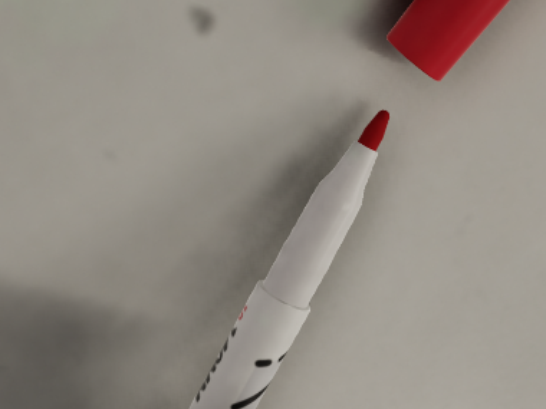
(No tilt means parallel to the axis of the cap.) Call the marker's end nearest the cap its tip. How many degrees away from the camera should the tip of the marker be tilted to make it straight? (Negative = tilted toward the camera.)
-8.0°
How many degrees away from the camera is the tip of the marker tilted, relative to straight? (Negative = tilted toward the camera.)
8.0°
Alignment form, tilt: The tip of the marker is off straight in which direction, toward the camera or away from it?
The tip is off straight by 8.0° away from the camera.
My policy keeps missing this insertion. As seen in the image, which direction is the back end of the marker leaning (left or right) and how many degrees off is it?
Right, 10.6 degrees
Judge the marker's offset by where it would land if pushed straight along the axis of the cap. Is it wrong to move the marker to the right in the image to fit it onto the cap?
Yes
